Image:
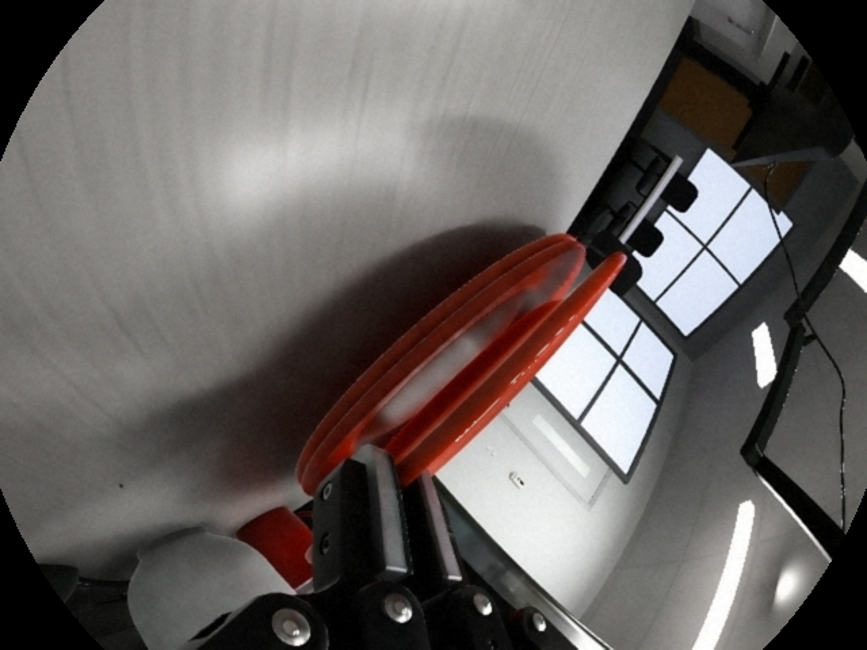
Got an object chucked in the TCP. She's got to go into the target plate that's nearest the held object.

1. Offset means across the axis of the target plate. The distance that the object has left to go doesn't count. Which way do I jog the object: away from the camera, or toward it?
away

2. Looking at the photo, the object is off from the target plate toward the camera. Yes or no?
Yes

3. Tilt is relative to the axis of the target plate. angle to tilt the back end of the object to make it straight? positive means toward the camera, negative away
-2°

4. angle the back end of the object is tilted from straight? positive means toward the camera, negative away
+2°
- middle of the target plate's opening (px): (460, 387)
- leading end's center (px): (461, 402)
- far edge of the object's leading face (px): (469, 409)
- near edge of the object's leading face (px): (441, 386)
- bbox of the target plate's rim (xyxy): [314, 253, 580, 492]
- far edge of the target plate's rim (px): (468, 398)
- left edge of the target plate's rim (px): (340, 488)
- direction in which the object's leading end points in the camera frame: [-0.67, -0.65, 0.34]
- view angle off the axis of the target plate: 83°
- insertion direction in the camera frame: [-0.65, -0.69, 0.32]
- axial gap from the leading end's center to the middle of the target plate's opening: 11 mm
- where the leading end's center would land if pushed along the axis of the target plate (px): (450, 390)
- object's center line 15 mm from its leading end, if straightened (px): (476, 419)
